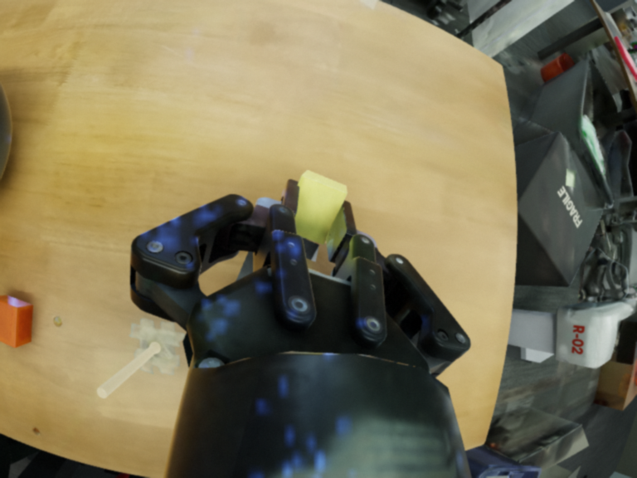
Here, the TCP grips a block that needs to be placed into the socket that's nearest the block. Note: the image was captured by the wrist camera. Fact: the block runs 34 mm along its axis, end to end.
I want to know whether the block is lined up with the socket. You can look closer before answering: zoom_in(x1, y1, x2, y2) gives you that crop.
zoom_in(260, 150, 380, 270)
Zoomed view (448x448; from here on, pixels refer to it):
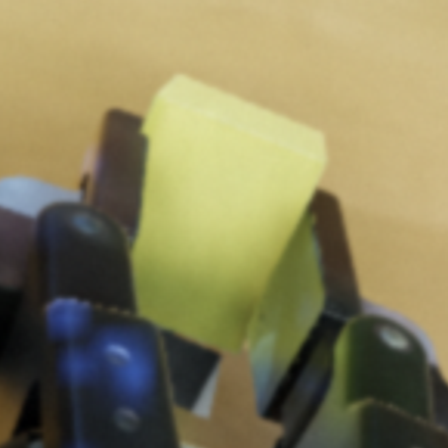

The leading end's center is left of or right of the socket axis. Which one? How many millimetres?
right, 0.5 mm

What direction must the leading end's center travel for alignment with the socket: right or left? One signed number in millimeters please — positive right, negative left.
-0.5

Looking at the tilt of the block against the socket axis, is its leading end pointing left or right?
right

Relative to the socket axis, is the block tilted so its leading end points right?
yes
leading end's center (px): [167, 300]
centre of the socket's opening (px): [138, 351]
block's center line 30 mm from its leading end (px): [238, 135]
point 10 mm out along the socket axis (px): [163, 301]
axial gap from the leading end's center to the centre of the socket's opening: 11.0 mm
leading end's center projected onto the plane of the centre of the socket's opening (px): [139, 355]
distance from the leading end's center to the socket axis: 1.6 mm
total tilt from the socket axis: 4°
